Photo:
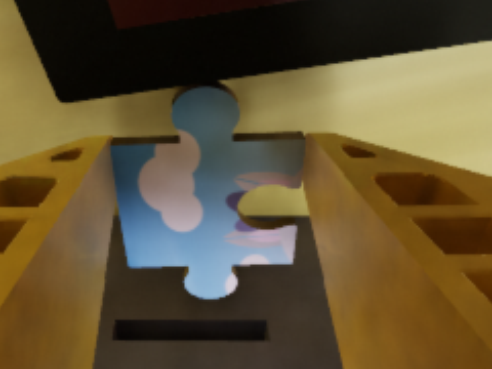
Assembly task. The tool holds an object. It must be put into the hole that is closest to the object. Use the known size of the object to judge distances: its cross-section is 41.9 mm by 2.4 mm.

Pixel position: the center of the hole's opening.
[190, 330]

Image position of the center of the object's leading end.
[210, 294]

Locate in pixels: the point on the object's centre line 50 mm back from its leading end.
[206, 158]

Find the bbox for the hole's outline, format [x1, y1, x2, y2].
[111, 319, 270, 341]

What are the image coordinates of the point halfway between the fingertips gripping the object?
[206, 152]

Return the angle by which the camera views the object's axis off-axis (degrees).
31 degrees

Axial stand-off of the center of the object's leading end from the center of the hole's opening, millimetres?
16.5 mm

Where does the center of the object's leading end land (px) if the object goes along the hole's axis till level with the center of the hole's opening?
[209, 328]

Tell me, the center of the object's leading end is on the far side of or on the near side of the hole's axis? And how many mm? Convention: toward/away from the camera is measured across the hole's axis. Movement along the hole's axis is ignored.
far side, 0.7 mm

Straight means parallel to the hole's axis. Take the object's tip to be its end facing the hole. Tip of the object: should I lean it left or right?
Left.

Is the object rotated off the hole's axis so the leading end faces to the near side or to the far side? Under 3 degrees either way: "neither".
neither
